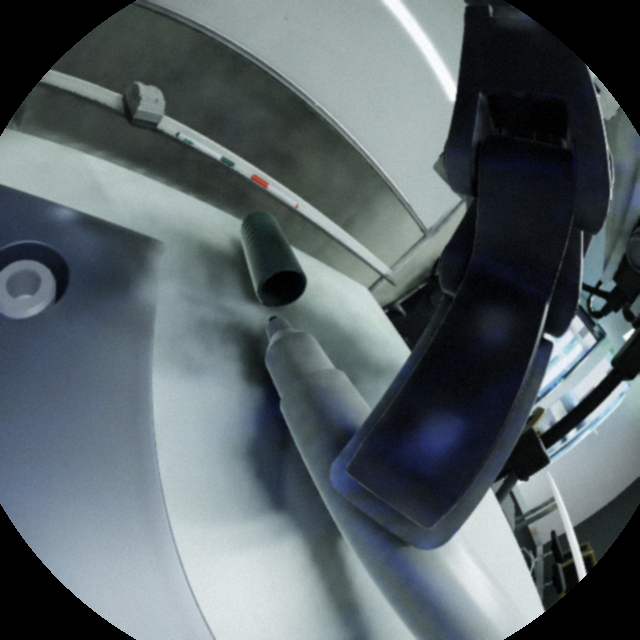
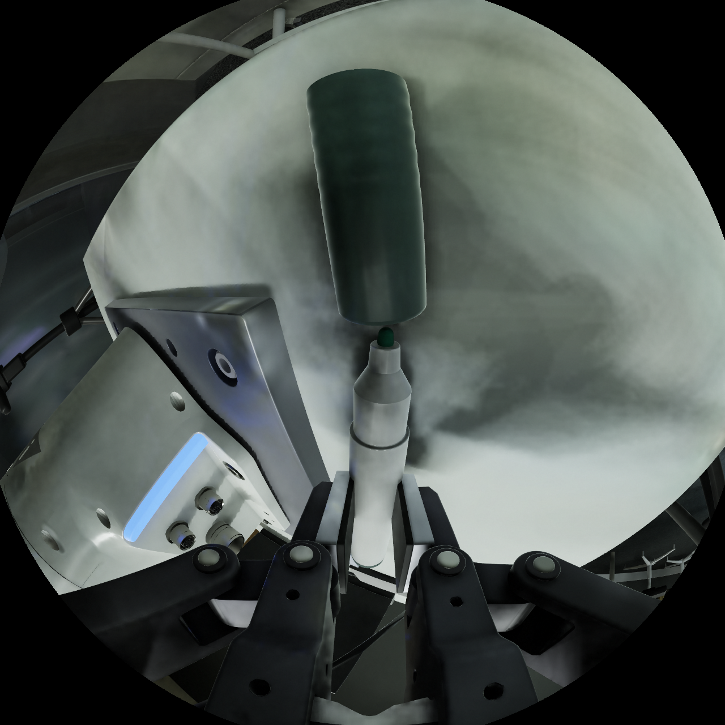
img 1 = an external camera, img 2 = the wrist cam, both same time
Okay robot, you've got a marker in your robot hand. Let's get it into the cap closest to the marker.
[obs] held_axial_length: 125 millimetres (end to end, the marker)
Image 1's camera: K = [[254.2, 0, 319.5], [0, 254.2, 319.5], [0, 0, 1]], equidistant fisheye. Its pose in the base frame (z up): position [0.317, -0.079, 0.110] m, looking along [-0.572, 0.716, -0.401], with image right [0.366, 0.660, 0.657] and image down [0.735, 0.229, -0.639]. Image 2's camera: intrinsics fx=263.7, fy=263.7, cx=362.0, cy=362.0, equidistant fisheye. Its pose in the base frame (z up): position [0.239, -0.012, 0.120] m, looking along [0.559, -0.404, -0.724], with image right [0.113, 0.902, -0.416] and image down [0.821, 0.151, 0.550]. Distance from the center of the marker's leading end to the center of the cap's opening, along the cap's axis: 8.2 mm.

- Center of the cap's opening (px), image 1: (283, 289)
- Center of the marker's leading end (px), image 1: (272, 318)
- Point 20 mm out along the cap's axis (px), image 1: (303, 336)
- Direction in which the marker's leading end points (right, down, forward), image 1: [-0.44, -0.59, 0.68]
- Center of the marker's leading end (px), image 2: (386, 327)
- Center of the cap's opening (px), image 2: (382, 306)
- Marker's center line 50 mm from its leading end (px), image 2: (375, 473)
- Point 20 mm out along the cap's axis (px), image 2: (388, 385)
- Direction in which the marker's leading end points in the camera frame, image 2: [0.02, -0.90, -0.44]
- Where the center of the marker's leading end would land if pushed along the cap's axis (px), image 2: (383, 294)
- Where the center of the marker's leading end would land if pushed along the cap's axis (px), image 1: (266, 300)

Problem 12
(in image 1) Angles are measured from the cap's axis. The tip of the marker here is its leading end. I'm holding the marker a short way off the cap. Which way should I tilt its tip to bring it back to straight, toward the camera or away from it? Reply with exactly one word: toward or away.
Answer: toward

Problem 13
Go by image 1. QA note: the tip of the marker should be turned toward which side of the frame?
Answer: Right

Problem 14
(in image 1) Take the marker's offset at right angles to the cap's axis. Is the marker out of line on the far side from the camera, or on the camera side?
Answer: On the far side from the camera, 2 mm.

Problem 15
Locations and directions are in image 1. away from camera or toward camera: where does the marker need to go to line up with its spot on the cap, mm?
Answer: toward camera, 2 mm

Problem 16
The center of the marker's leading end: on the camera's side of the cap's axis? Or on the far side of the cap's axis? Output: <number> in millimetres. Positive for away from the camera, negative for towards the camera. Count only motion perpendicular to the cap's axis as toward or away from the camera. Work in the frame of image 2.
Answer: +7

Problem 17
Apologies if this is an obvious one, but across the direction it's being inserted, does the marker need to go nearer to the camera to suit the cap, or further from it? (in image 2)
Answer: nearer

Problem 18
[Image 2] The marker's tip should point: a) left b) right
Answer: a

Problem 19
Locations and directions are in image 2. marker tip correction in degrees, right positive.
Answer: -7
